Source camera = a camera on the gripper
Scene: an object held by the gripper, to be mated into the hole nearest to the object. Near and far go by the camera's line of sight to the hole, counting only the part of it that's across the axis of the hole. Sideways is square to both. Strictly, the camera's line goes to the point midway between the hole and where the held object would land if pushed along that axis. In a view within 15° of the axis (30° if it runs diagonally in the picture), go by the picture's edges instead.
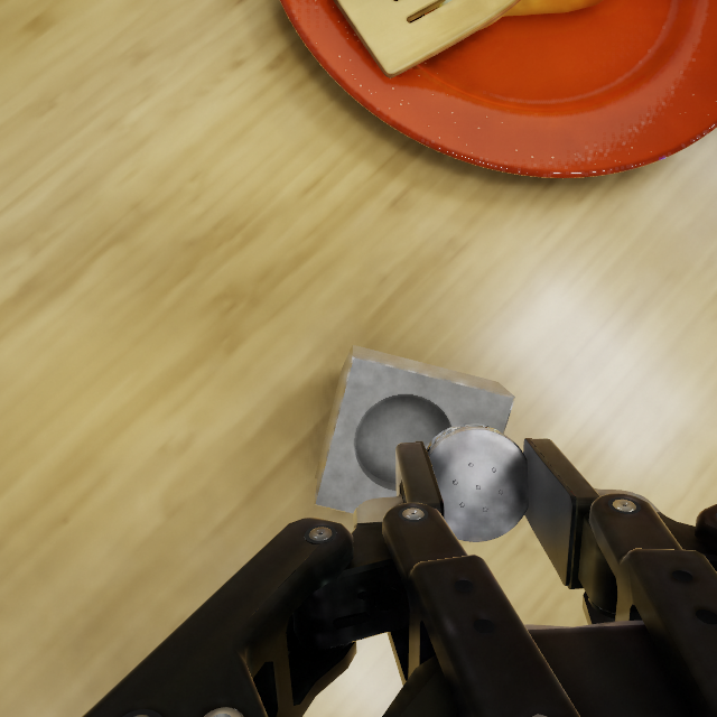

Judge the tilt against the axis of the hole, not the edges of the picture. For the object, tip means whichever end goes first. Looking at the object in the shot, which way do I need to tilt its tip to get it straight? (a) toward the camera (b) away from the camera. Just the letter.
a
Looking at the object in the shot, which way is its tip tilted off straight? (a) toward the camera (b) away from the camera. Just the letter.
b
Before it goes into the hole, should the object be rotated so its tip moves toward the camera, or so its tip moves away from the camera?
It should be rotated so its tip moves toward the camera.
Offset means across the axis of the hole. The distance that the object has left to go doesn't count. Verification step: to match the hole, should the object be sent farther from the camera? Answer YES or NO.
NO
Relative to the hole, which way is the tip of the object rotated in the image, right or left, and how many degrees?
Left, 3.8 degrees
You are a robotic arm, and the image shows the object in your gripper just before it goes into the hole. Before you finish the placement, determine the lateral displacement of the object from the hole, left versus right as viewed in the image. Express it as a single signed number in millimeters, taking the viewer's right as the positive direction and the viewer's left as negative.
+14.2 mm
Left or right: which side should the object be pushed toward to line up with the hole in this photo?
left
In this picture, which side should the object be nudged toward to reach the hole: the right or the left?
It should be nudged toward the left.
